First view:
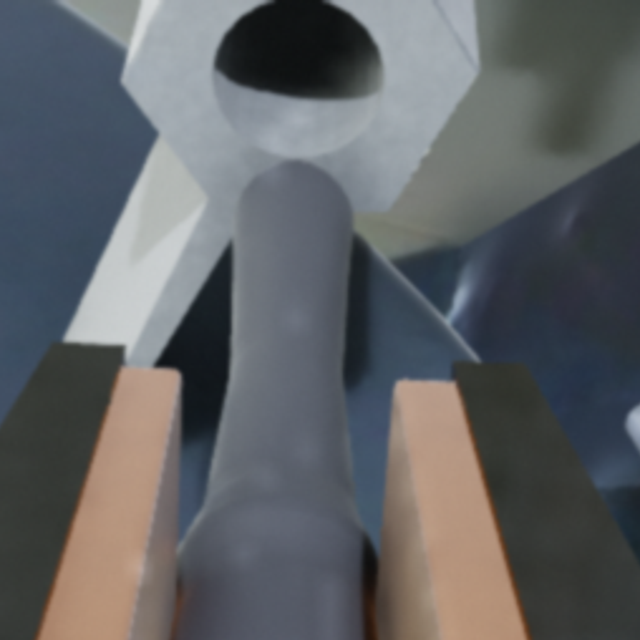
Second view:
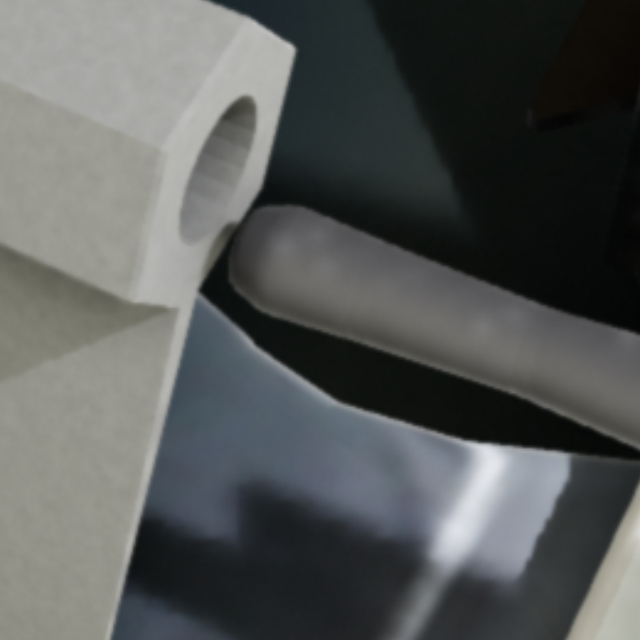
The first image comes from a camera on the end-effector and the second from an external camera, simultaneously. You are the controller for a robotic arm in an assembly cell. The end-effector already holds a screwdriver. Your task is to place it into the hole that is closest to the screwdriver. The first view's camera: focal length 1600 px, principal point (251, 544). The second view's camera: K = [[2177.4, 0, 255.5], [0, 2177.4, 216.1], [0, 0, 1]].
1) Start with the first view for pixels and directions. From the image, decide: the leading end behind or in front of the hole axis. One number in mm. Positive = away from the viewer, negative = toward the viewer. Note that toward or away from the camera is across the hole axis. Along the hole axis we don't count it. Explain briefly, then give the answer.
The first view: leading end at (294, 194), hole at (298, 80)
The second view: leading end at (237, 242), hole at (218, 171)
Let g be the gap along the axis, d the offset away from the first view's camera, and s the offset to the right in the first view
s ≈ 0.5 mm
In the first view it looks 8.6 mm out along the axis: 0.45 g + 0.89 d = 8.6
In the second view it looks 3.8 mm out along the axis: 0.96 g + 0.24 d + 0.17 s = 3.8
Solving: g = 1.7 mm, d = 8.8 mm
Answer: 8.8

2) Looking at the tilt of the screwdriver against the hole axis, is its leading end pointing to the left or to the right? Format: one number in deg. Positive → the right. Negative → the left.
-1

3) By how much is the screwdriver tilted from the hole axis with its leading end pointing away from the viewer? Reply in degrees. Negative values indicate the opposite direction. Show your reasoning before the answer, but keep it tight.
If it were straight, the screwdriver would be seen about 31° from end-on
It's seen about 26° from end-on
Its back end leans 31 - 26 = 5° toward the viewer, so its leading end points away from the viewer
Answer: 5
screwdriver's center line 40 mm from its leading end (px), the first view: (280, 498)
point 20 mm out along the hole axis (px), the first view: (285, 220)
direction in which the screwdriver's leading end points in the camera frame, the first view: [0.04, -0.62, 0.78]
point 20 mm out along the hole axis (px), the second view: (445, 268)
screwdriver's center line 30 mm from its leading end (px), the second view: (576, 367)
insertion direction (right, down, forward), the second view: [-0.88, -0.38, 0.27]
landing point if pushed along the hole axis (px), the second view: (219, 235)
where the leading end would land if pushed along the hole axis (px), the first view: (295, 183)
